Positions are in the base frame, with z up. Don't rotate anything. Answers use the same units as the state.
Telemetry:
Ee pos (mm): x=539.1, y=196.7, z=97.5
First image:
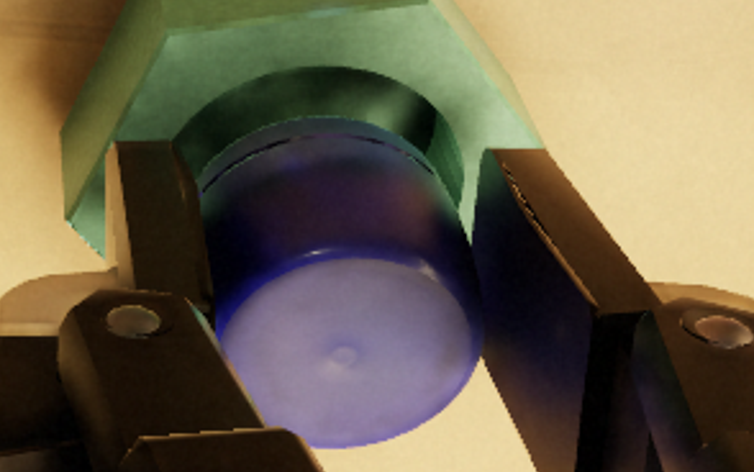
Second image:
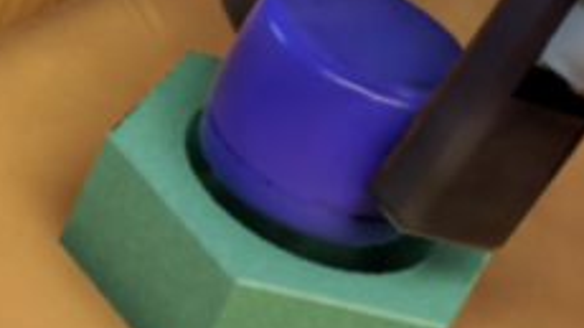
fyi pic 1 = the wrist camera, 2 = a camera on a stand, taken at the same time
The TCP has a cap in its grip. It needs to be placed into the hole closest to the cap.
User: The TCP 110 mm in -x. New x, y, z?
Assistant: x=429.1, y=196.7, z=97.5
